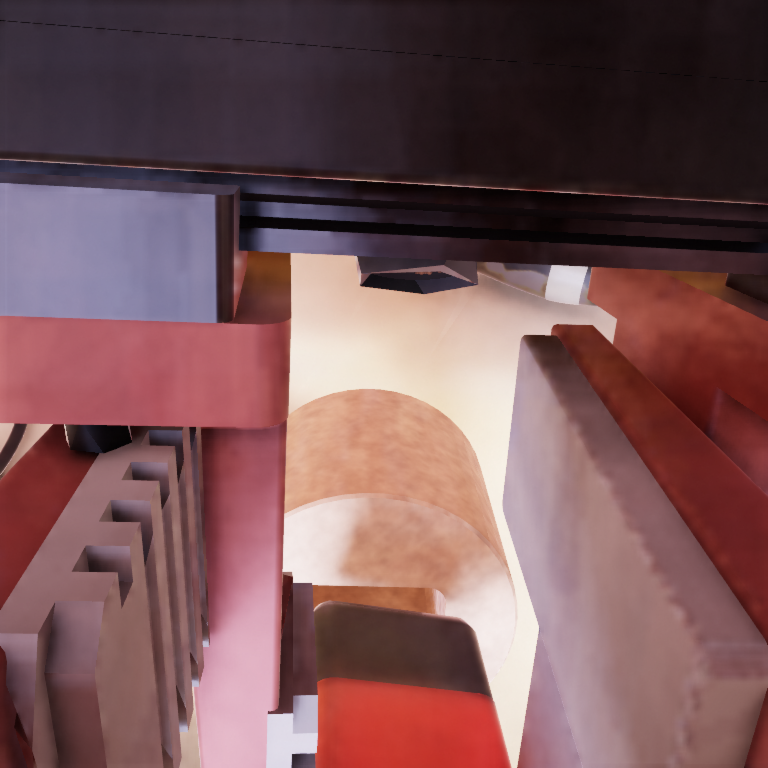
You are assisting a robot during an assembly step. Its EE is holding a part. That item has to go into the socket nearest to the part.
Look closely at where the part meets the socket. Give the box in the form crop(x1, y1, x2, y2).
crop(170, 348, 590, 768)
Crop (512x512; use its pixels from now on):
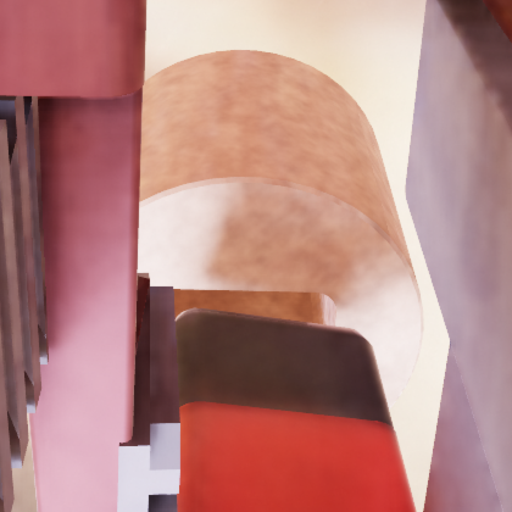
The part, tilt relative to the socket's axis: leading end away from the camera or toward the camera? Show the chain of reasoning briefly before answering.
If it were straight, the part would be seen about 41° from end-on
It's seen about 46° from end-on
Its back end leans 46 - 41 = 5° away from the camera, so its leading end points toward the camera
Answer: toward
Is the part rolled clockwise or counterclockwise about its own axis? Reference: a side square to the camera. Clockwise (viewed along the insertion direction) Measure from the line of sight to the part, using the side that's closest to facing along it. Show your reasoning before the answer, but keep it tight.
Across its leading end, its midline runs from x=164, y=343 to x=352, y=367
Square to the camera, that would run from x=163, y=369 to x=356, y=341
So it's rolled about 20° clockwise
Answer: clockwise
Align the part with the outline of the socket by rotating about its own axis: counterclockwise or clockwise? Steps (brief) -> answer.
Across its leading end, its midline runs from x=164, y=343 to x=352, y=367
Matched to the socket, that would run from x=162, y=358 to x=356, y=352
So it's rolled about 12° clockwise
Answer: counterclockwise
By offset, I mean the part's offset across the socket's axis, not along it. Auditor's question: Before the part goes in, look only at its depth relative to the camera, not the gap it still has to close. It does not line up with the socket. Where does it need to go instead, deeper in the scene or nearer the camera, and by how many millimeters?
Deeper in the scene, 9.2 mm
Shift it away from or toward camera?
Away
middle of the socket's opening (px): x=241, y=338
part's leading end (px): x=260, y=355
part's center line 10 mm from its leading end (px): x=269, y=421
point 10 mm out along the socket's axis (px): x=242, y=389
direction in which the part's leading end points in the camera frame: [-0.10, -0.46, 0.88]
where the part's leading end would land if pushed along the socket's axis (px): x=257, y=283
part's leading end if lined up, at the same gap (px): x=242, y=413
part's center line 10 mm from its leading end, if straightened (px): x=262, y=416
